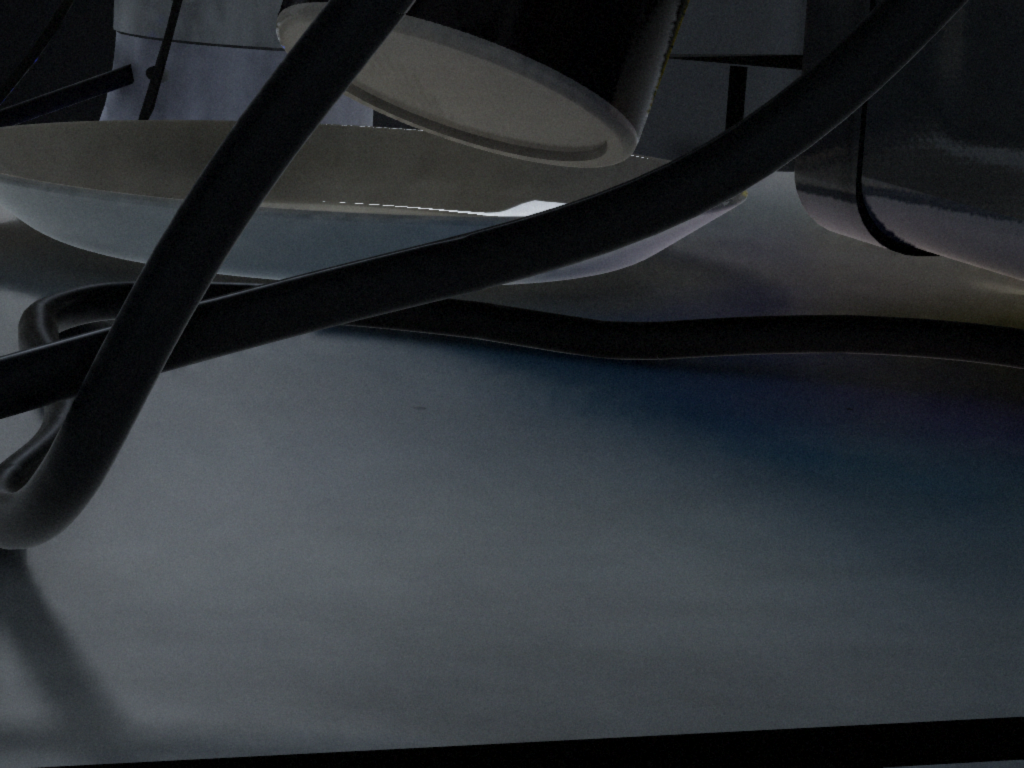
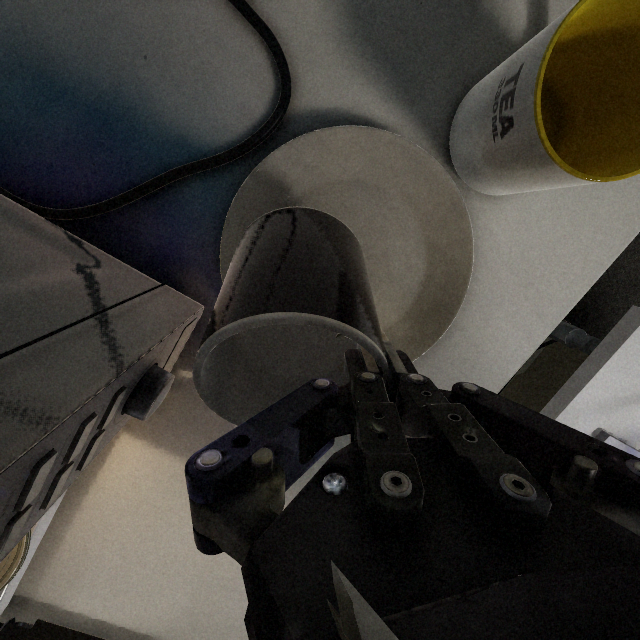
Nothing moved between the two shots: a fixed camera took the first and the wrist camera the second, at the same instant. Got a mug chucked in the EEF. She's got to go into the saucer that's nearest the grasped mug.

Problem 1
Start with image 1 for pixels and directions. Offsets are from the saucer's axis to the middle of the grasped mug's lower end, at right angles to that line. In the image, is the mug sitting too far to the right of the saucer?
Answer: Yes

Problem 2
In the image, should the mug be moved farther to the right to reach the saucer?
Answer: No

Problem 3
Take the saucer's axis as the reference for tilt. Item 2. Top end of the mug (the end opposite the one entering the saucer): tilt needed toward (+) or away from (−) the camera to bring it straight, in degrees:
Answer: 19°

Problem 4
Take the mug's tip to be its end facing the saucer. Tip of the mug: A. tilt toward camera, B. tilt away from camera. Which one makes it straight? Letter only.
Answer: B

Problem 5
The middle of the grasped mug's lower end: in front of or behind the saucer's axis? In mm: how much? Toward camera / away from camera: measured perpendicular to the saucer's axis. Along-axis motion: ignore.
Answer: in front, 26 mm

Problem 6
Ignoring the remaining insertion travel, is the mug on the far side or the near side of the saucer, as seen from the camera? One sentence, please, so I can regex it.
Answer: It is on the near side.

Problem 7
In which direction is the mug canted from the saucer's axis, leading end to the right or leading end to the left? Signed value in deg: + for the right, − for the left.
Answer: -16
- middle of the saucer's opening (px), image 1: (344, 163)
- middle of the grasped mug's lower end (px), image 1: (451, 97)
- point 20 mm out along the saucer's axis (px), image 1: (348, 77)
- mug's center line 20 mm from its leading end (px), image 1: (479, 16)
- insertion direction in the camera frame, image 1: [-0.06, 0.98, 0.18]
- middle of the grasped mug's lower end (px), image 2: (300, 266)
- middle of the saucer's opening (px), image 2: (347, 269)
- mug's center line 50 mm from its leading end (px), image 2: (297, 314)
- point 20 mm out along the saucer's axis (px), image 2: (351, 273)
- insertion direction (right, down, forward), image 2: [-0.03, -0.30, 0.95]
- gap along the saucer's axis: 19 mm
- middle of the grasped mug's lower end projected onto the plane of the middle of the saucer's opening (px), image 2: (301, 262)
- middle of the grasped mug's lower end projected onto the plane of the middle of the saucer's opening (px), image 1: (446, 180)

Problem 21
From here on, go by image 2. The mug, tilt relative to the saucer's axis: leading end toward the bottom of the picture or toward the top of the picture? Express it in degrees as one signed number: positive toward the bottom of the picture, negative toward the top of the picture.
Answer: -25

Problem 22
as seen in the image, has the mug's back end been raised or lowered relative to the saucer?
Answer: it's been lowered.
